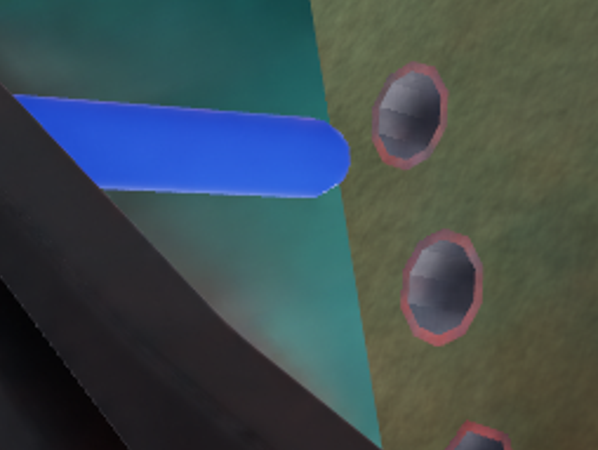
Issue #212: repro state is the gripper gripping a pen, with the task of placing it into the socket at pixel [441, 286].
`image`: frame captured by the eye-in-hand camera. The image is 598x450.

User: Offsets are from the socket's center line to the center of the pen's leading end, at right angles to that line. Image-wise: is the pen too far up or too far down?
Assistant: Too far up
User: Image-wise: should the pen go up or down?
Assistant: Down
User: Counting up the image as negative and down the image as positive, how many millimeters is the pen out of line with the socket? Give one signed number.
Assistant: -9.9 mm
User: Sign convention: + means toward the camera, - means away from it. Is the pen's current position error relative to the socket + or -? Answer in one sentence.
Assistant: The error is -.
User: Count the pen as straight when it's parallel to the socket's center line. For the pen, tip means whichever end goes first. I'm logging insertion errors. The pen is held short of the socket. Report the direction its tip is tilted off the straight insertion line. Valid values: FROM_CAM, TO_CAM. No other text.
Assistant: TO_CAM
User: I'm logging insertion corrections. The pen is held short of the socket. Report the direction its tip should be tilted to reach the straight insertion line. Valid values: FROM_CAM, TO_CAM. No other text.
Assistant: FROM_CAM
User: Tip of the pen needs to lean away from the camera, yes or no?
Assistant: Yes
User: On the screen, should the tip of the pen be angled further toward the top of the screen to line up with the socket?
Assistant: No
